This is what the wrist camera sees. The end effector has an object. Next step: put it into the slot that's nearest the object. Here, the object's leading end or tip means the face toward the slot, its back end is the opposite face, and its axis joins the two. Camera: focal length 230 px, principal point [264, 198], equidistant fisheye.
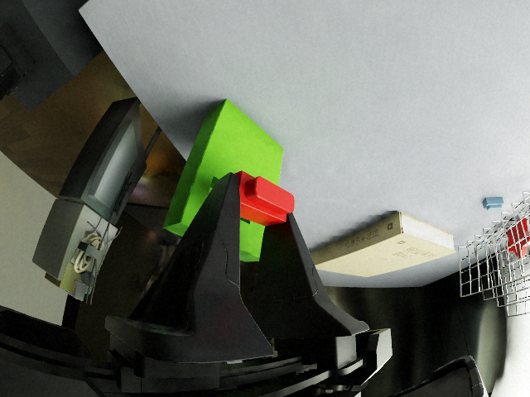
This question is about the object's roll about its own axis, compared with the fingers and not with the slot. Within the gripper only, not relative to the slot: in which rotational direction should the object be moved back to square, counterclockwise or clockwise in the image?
Clockwise
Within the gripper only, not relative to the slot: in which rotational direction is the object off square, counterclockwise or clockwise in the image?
Counterclockwise
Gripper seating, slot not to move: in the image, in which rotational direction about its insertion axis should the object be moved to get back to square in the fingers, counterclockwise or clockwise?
Clockwise
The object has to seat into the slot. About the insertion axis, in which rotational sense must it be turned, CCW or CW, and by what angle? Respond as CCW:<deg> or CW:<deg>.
CW:6.9
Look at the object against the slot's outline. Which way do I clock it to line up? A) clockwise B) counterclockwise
A
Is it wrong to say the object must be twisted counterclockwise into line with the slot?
Yes
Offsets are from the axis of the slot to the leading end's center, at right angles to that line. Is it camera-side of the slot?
Yes.
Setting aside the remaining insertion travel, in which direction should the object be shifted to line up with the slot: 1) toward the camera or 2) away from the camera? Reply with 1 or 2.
2
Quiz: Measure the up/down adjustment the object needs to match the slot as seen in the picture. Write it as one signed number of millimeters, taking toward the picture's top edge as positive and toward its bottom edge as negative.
+3.5 mm
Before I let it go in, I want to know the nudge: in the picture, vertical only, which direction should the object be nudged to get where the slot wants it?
Up
